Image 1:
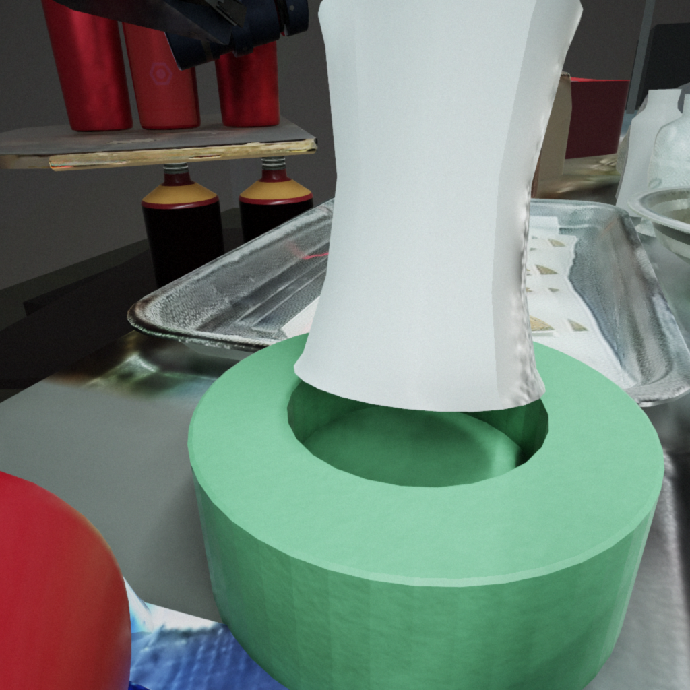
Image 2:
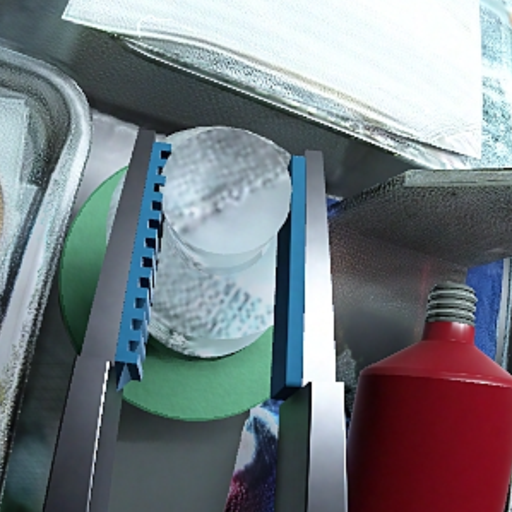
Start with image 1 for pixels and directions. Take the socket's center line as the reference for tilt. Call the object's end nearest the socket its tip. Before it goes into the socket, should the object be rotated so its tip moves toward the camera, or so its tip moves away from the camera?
It should be rotated so its tip moves away from the camera.

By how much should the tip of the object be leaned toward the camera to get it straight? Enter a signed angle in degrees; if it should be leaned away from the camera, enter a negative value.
-13.5°

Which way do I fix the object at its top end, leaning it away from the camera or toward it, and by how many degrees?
Toward the camera, 13.5°

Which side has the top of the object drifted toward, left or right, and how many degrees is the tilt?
Right, 2.4°

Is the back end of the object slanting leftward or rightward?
It slants rightward.

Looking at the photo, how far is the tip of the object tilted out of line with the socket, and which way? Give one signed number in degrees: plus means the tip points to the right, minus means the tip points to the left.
-2.4°
